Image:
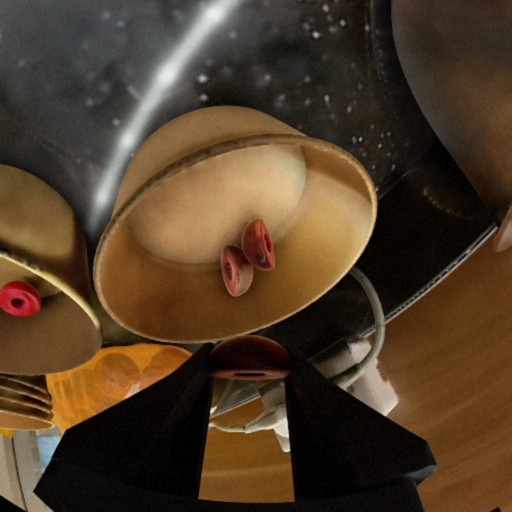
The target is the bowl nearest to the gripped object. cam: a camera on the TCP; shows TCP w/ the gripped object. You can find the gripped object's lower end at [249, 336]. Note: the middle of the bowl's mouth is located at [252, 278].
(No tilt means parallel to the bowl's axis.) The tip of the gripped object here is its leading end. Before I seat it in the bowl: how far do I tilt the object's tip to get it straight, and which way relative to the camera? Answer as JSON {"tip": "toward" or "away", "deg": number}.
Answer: {"tip": "away", "deg": 2}

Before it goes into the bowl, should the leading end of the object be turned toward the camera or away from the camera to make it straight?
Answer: away

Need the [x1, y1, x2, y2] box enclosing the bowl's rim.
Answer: [101, 145, 373, 341]

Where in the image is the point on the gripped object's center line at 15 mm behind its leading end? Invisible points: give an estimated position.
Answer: [249, 371]

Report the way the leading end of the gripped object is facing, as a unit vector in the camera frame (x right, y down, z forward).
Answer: [-0.01, -0.84, 0.55]

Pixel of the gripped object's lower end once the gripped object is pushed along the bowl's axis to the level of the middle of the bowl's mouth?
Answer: [230, 286]

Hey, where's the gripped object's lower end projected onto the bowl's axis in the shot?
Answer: [273, 328]
